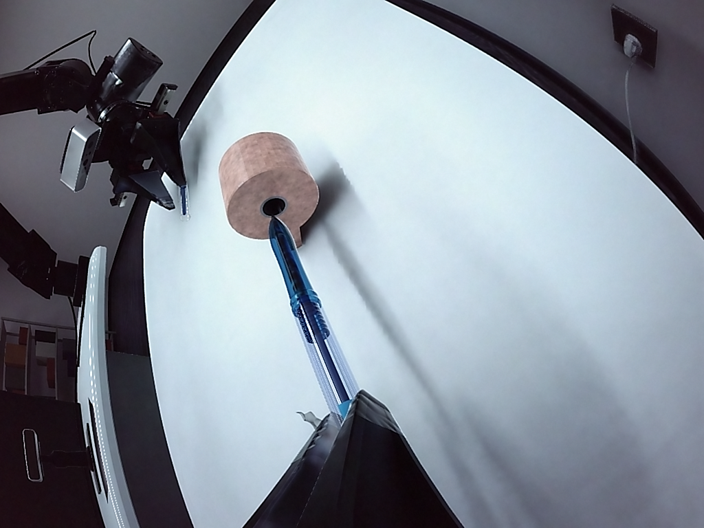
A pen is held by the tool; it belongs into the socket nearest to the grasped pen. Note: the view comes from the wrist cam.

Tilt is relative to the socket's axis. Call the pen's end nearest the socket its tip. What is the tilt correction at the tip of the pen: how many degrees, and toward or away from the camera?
9° toward the camera

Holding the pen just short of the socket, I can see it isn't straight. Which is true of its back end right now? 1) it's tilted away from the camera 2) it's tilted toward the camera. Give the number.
2

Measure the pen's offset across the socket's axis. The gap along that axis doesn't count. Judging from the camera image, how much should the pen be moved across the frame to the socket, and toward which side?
2 mm toward the right

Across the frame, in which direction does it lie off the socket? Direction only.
left

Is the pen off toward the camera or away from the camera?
away from the camera

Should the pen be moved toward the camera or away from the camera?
toward the camera

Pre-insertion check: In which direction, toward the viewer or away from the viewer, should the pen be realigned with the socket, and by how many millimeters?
Toward the viewer, 2 mm
